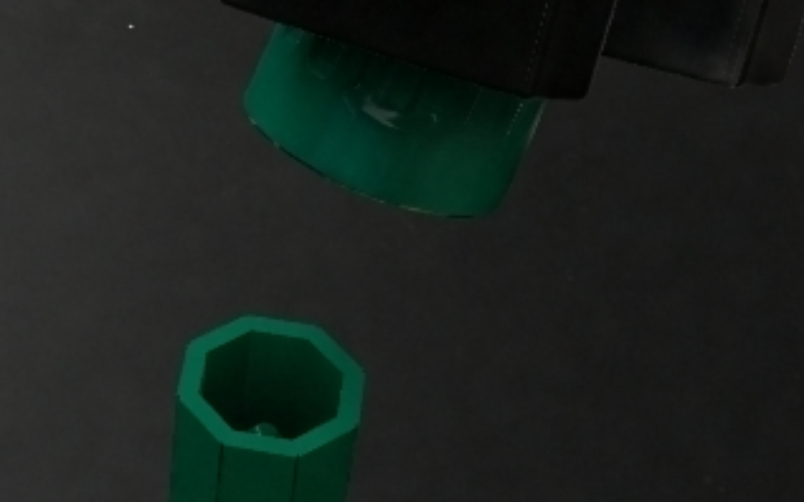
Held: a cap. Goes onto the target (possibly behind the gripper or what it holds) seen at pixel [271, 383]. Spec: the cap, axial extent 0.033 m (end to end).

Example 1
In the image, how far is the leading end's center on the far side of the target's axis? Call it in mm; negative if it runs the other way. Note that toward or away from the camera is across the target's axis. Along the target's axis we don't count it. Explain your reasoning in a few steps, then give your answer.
Leading end at (369, 150), target at (271, 383)
Gap along the axis ≈ 18.5 mm
Pushed straight on, it lands at (338, 346)
Its miss has a component of 46.8 px away from the camera
Scale that way ≈ 10.66 px/mm
Offset = 46.8 / 10.66 = 4.4 mm
=> 4.4

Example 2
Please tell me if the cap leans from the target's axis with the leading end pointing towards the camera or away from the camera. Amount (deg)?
Towards, 22 degrees

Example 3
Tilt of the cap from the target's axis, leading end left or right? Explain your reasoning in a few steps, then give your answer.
Leading end at (369, 150)
10 mm back along its center line: (435, 9)
If it were straight, that would be at (388, 27)
The difference has a component of 45.3 px right
At about 17.1 px/mm, that's 45.3 / 17.1 = 2.6 mm
Its upper end leans asin(2.6 / 10) = 15° that way, so its leading end points left
=> Left
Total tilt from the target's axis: 27 degrees
